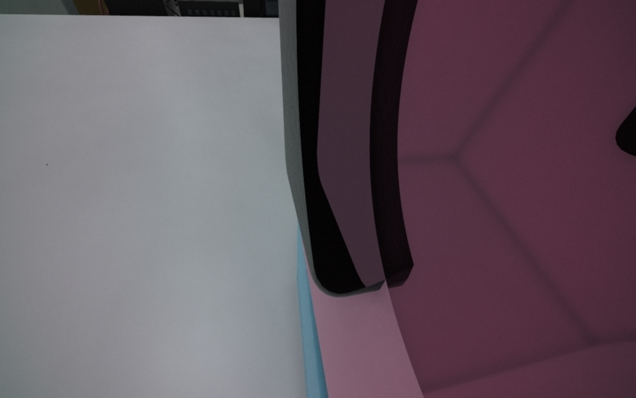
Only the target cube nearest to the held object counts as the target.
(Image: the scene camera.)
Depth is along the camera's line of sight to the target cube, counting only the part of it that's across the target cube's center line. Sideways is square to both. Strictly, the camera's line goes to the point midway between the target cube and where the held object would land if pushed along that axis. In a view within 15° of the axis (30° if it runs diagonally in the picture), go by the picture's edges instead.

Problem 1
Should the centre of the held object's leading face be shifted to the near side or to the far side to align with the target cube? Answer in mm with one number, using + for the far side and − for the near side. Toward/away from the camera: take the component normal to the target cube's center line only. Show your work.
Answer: Bottom at (414, 240), target cube at (416, 266)
Gap along the axis ≈ 5.7 mm
Pushed straight on, it lands at (407, 251)
Its miss has a component of 8.1 px to the far side
Scale that way ≈ 2.8 px/mm
Offset = 8.1 / 2.8 = 2.9 mm
Answer: -2.9
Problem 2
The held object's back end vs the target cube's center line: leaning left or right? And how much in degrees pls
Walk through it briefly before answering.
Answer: Bottom at (414, 240)
50 mm back along its center line: (610, 18)
If it were straight, that would be at (559, 4)
The difference has a component of 55.7 px right
At about 10.67 px/mm, that's 55.7 / 10.67 = 5.2 mm
Its back end leans asin(5.2 / 50) = 6° that way, so its bottom points left
Answer: 6° right
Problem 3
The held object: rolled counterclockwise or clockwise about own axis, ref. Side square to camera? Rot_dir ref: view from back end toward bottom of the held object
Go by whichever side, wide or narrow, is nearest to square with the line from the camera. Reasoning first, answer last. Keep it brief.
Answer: Across its bottom, its midline runs from (377, 161) to (480, 377)
Square to the camera, that would run from (333, 175) to (530, 332)
So it's rolled about 33° clockwise
Answer: clockwise
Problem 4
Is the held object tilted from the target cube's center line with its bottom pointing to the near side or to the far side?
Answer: far side
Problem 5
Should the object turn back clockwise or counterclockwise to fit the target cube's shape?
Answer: clockwise
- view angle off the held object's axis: 39°
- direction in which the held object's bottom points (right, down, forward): [-0.11, 0.61, 0.78]
